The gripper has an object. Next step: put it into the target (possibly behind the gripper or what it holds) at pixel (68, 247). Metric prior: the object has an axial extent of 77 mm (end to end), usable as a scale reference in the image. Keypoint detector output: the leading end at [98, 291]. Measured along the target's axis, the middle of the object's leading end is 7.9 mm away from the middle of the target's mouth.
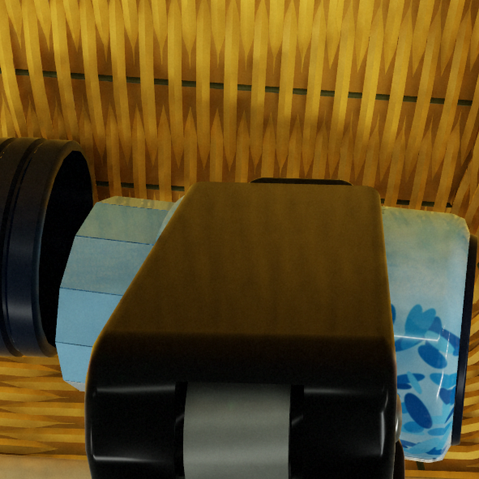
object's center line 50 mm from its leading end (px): [334, 321]
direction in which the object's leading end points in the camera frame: [-0.99, -0.09, 0.14]
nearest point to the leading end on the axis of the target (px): [105, 249]
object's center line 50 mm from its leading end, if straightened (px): [338, 302]
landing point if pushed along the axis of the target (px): [60, 289]

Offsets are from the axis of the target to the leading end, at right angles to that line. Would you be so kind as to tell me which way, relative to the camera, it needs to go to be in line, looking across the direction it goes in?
Away from the camera

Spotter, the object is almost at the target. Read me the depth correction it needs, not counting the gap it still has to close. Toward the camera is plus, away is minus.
-3 mm

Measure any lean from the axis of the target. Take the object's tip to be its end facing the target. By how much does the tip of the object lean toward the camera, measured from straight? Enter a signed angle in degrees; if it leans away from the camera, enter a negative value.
-9°

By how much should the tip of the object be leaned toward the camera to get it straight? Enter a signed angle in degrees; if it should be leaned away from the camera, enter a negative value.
9°

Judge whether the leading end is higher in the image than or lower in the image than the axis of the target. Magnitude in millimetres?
lower, 9 mm

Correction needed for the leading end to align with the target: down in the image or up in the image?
up

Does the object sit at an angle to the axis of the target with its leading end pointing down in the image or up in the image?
up

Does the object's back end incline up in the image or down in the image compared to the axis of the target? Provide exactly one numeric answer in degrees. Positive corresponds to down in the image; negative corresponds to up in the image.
4
